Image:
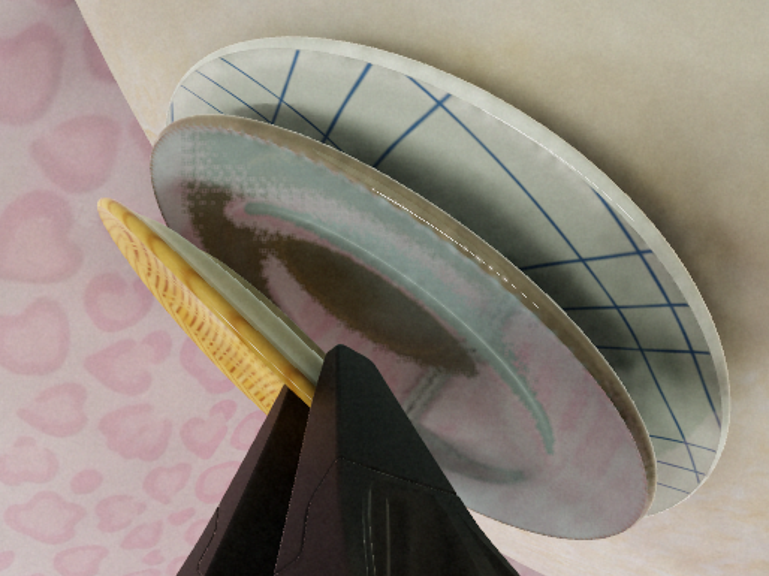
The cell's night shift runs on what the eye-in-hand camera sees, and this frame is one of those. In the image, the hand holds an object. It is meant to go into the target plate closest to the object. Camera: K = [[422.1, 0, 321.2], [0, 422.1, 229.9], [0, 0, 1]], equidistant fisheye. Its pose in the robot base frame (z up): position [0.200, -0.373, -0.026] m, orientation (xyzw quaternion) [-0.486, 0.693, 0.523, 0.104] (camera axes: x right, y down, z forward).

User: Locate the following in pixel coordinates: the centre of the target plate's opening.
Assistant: [352, 387]

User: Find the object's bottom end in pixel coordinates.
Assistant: [278, 352]

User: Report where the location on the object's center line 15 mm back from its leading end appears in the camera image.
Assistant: [253, 378]

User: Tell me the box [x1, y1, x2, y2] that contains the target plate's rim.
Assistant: [157, 136, 637, 536]

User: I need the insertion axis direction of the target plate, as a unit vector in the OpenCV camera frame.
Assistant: [0.65, -0.62, 0.43]

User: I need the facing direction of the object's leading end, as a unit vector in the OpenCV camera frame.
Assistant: [0.66, -0.62, 0.43]

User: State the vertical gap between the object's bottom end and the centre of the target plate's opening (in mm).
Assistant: 6.9 mm

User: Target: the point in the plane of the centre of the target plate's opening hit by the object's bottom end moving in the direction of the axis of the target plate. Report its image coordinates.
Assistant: [290, 340]

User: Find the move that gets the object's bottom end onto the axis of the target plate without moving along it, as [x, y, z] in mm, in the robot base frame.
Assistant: [-17.8, -27.6, 0.0]

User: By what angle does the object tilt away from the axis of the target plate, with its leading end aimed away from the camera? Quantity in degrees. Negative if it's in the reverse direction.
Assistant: 0

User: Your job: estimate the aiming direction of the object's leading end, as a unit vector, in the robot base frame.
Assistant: [0.00, -0.01, -1.00]

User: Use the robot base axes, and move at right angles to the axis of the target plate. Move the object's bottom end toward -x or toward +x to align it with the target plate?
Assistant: -x

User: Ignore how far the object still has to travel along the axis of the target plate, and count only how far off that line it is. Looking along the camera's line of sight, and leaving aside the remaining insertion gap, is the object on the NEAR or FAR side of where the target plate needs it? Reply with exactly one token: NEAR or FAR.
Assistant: FAR

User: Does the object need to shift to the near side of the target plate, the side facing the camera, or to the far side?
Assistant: near

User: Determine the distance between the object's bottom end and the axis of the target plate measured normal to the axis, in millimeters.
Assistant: 32.8 mm

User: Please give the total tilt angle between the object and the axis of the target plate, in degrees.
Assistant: 0 degrees
